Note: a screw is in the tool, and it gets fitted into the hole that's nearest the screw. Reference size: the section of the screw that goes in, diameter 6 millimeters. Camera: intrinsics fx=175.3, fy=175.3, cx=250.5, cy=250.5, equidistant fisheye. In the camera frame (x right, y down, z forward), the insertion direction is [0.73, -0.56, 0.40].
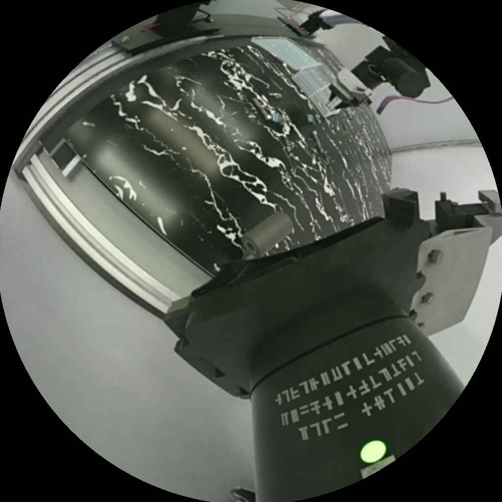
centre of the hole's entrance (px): (250, 247)
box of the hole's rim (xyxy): [246, 241, 255, 252]
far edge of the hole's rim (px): (248, 248)
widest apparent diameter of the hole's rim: 13 px
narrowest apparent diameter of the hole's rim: 5 px
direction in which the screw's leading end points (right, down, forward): [0.72, -0.57, 0.40]
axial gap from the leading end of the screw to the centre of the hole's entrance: 4.5 mm
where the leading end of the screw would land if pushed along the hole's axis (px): (257, 253)
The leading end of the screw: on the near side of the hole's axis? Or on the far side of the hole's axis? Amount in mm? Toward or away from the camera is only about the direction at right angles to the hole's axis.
near side, 2.1 mm
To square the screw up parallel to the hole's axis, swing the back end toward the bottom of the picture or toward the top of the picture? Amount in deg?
Hard to tell from this view: somewhere between 12° up and 27° down. I'd look again from closer, or from another side.
